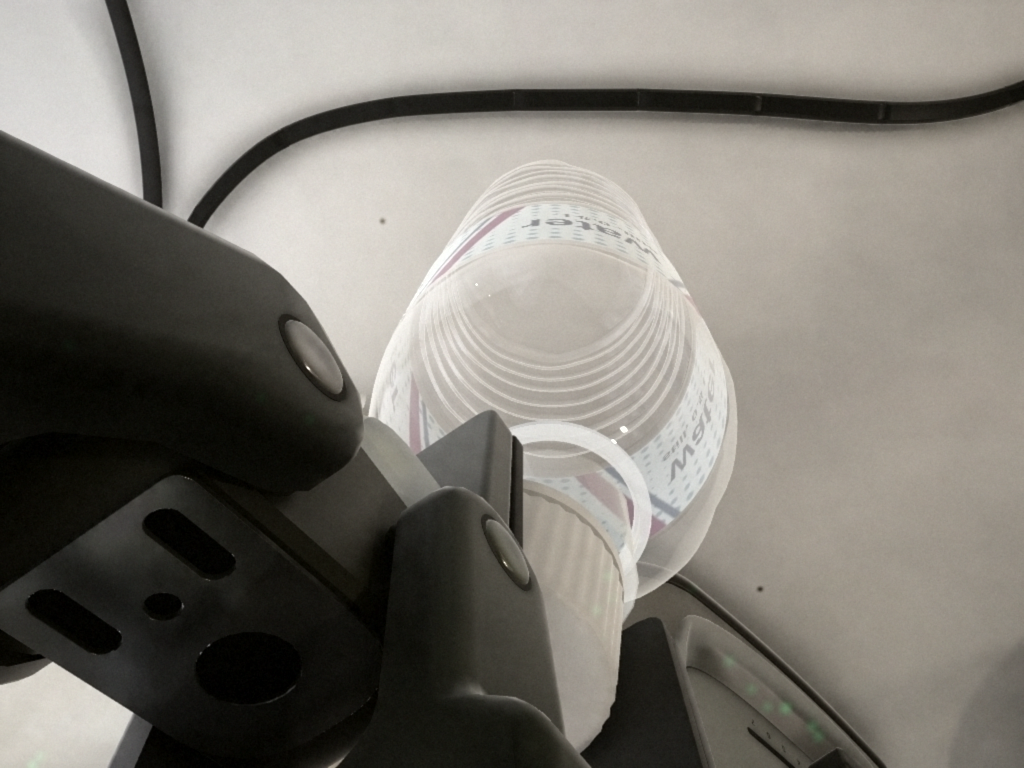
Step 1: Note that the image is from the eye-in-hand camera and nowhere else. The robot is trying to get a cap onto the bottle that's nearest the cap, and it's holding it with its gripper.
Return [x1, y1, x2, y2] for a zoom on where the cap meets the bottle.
[260, 268, 760, 768]
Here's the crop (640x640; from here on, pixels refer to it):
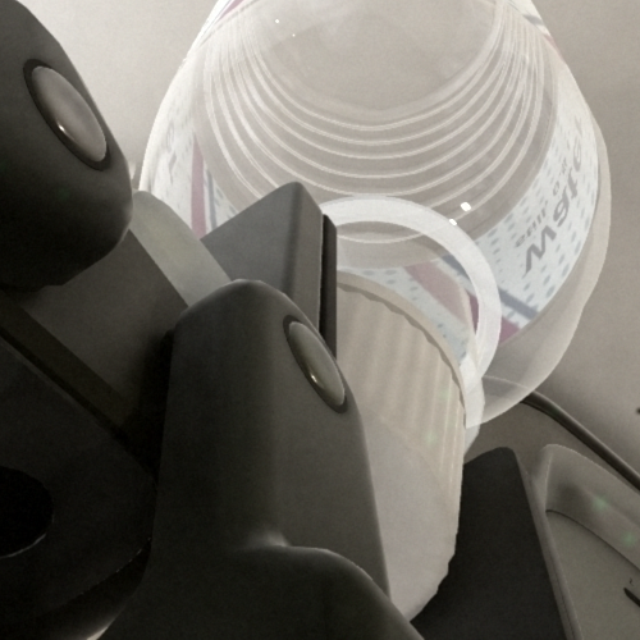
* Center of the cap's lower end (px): [317, 400]
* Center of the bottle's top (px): [368, 401]
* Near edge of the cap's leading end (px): [322, 268]
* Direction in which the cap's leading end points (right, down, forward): [0.14, -0.35, 0.93]
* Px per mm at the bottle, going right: 10.4
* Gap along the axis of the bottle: 3.9 mm
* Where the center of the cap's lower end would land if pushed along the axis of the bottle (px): [319, 378]
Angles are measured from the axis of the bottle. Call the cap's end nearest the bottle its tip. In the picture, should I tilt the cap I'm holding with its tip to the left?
Yes
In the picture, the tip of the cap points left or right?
right
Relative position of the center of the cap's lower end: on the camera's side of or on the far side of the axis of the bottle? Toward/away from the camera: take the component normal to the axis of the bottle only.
Camera's side
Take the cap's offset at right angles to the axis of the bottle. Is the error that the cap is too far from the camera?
No
